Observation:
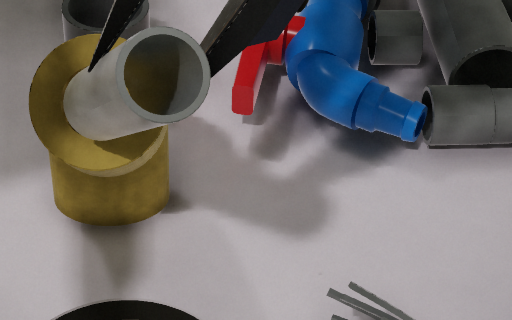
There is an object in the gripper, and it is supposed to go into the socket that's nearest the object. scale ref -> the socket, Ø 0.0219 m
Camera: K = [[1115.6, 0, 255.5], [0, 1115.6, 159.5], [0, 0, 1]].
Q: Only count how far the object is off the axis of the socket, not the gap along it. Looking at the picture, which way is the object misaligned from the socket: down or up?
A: Down
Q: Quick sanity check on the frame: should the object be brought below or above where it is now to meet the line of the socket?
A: Above
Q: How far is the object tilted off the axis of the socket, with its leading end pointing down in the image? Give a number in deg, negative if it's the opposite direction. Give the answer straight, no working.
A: -1
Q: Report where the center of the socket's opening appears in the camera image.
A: (98, 101)
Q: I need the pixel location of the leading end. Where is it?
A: (100, 103)
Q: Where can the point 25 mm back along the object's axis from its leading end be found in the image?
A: (117, 95)
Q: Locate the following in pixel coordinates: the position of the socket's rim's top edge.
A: (98, 64)
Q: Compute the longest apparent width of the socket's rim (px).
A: 75
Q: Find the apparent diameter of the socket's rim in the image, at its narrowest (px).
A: 74
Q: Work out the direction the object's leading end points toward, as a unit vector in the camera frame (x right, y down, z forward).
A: [-0.31, 0.03, 0.95]
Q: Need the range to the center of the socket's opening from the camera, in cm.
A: 33.2 cm
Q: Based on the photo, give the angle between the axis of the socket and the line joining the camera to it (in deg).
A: 7
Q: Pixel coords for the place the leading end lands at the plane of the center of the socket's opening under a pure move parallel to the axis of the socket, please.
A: (103, 108)
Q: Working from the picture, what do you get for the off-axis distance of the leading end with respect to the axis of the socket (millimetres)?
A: 2.4
